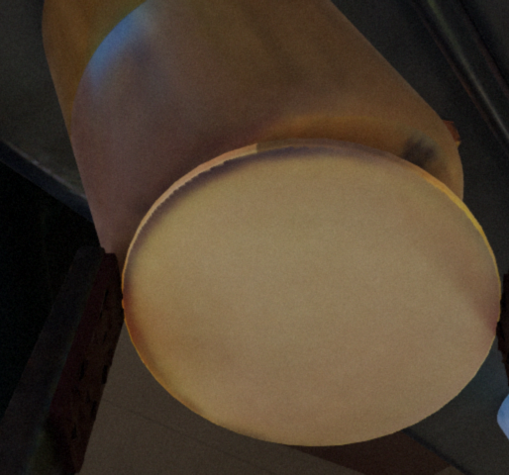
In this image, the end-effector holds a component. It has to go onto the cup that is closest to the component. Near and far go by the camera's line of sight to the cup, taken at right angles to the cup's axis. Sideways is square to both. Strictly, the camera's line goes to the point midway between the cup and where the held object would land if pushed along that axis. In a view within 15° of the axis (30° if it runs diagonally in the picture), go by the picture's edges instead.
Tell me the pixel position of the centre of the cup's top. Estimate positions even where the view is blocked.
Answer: [306, 269]
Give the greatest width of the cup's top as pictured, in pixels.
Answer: 330 px
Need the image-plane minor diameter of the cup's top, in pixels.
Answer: 210 px
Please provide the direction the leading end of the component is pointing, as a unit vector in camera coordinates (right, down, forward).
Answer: [0.15, -0.52, 0.84]
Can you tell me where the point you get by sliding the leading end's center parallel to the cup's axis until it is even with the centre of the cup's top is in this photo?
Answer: [271, 246]
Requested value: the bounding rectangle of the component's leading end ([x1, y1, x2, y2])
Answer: [125, 137, 497, 436]
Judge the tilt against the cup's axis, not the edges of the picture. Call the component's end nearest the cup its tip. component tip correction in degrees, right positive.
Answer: -16.4
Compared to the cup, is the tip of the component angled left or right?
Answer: Right.
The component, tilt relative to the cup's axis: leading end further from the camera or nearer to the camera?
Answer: further
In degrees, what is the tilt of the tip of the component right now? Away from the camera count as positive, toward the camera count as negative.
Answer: +20.8°
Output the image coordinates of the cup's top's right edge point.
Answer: [456, 189]
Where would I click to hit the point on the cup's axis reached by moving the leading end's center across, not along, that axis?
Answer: [338, 327]
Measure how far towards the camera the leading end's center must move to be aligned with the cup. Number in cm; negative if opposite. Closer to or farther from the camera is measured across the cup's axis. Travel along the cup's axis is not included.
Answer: -1.23
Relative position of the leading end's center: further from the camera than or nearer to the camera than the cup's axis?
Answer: nearer
